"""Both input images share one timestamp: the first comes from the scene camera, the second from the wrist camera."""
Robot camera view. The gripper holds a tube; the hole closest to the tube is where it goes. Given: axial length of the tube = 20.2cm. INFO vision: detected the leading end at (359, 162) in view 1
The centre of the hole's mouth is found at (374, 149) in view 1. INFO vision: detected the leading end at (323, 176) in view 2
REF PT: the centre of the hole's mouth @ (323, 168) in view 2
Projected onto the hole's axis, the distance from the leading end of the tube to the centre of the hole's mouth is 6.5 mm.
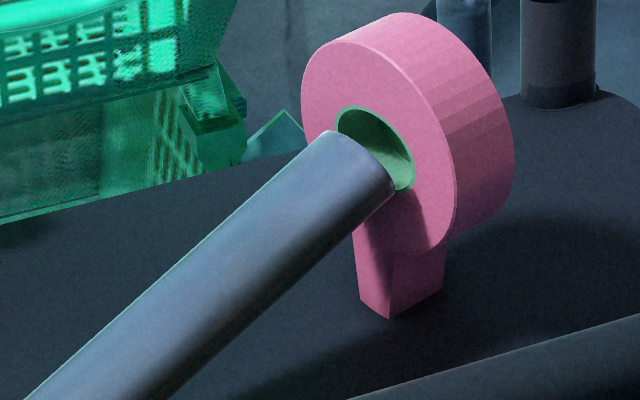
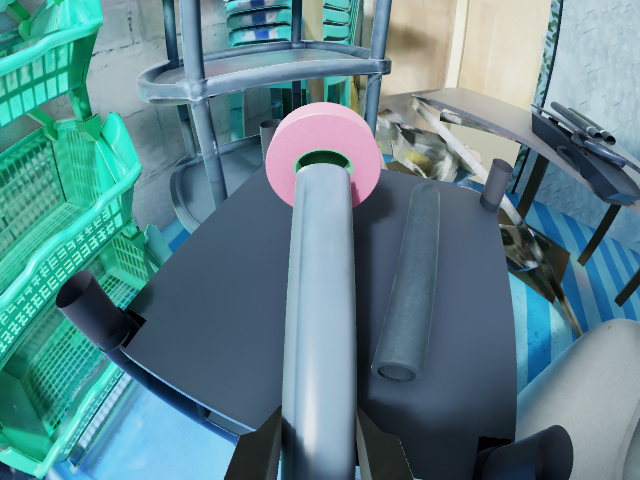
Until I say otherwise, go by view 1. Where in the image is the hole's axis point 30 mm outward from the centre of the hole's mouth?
(302, 186)
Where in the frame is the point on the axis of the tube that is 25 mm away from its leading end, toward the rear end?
(302, 213)
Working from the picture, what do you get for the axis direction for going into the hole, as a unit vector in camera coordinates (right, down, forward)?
[0.76, -0.39, 0.52]
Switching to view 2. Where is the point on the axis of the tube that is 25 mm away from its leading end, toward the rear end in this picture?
(322, 209)
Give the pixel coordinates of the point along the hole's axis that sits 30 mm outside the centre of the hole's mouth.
(323, 194)
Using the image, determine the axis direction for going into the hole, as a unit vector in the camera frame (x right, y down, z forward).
[0.01, -0.67, 0.74]
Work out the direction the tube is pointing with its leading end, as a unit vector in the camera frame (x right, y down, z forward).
[0.02, -0.87, 0.49]
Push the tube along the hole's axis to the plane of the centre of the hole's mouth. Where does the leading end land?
(323, 171)
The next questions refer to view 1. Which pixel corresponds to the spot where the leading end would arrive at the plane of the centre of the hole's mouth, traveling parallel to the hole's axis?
(374, 154)
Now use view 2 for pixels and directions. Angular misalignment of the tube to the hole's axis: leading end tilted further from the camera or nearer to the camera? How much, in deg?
19 deg nearer
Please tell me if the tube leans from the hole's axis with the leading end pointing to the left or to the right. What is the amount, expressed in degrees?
0 deg
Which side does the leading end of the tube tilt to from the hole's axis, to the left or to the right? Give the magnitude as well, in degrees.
0 deg
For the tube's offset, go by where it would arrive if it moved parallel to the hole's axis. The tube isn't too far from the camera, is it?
Yes, it is.
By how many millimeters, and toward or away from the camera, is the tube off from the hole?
1.9 mm away from the camera.
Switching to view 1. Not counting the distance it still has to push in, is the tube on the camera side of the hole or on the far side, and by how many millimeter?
On the far side, 1.3 mm.
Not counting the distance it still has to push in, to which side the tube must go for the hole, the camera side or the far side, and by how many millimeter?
To the camera side, 1.3 mm.
